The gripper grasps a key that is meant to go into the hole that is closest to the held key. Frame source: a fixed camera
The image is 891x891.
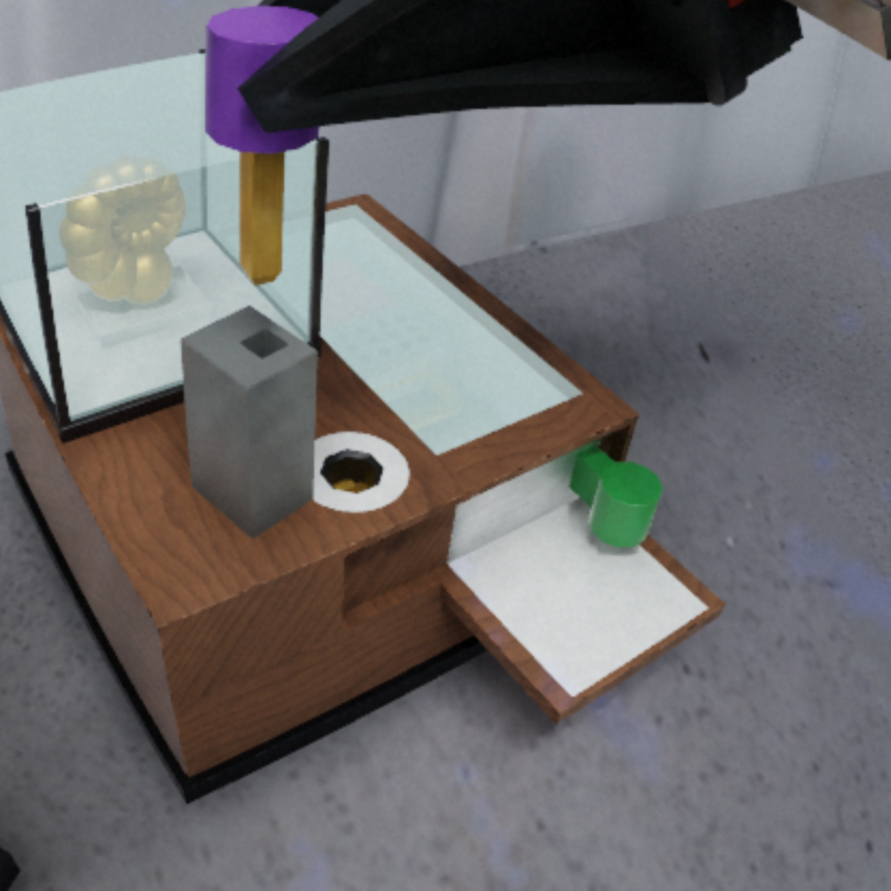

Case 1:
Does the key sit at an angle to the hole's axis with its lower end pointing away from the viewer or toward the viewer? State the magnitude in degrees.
0°
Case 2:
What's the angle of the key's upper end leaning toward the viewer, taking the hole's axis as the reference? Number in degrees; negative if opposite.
0
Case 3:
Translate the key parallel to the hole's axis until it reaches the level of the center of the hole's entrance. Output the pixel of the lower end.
[260, 343]
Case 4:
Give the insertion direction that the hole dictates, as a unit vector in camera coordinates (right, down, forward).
[-0.12, 0.80, 0.59]
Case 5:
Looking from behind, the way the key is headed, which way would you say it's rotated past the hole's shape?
Clockwise.
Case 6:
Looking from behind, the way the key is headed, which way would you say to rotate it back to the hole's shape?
Counterclockwise.
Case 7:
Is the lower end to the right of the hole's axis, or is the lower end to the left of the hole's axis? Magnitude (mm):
1 mm left
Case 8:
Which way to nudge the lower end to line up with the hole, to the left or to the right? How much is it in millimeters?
1 mm right
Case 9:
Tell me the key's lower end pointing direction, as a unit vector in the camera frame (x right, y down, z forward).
[-0.12, 0.79, 0.59]
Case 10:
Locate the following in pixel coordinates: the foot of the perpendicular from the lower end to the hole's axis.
[264, 279]
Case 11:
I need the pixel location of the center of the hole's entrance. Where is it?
[263, 343]
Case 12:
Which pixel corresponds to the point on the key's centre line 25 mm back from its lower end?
[261, 174]
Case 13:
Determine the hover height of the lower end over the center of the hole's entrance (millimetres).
17
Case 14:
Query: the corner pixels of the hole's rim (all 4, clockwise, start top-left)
[238, 342], [265, 328], [289, 344], [262, 359]
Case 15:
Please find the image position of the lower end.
[260, 279]
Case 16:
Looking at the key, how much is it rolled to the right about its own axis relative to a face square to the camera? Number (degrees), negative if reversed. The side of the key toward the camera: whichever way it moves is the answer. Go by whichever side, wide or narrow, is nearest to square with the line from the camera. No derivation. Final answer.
+24
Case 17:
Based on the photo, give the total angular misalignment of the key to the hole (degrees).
0
